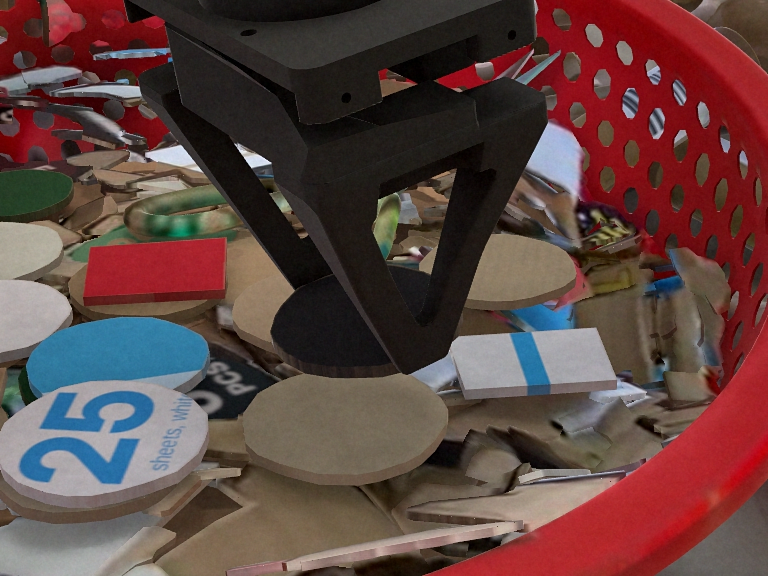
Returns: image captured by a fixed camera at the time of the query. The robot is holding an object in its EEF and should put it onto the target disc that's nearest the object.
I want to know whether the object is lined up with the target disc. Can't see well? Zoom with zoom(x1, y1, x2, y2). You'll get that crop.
zoom(160, 140, 580, 560)
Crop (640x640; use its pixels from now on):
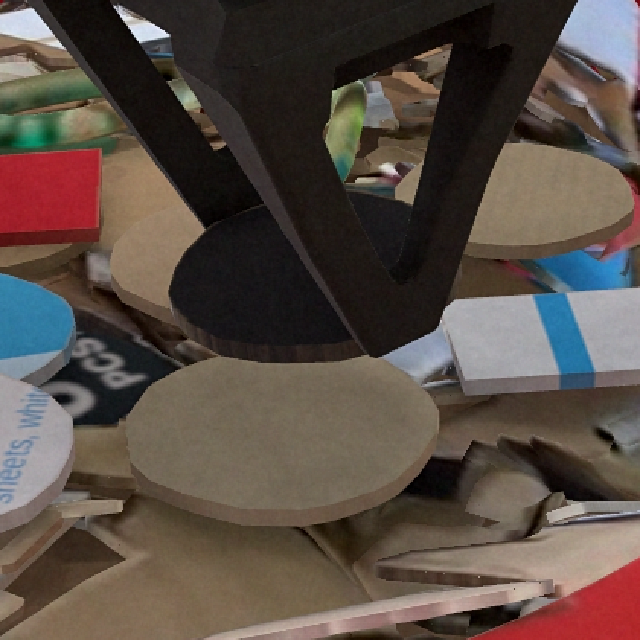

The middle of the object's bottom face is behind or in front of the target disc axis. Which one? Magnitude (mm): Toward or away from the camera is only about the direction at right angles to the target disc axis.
3.1 mm in front

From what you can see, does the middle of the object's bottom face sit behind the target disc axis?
no

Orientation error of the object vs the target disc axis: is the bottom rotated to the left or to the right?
right

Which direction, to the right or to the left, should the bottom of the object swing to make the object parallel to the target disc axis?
left

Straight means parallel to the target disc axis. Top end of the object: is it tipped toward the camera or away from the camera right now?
toward

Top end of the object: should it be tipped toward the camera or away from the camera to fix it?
away

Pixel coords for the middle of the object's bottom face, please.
[316, 281]

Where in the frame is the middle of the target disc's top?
[281, 421]

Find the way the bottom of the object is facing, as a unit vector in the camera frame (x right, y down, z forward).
[0.12, 0.86, 0.50]

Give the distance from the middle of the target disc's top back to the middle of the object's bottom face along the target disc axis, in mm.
31.9

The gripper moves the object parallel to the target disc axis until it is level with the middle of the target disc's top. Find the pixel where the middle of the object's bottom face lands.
[321, 428]

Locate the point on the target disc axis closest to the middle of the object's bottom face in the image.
[274, 275]
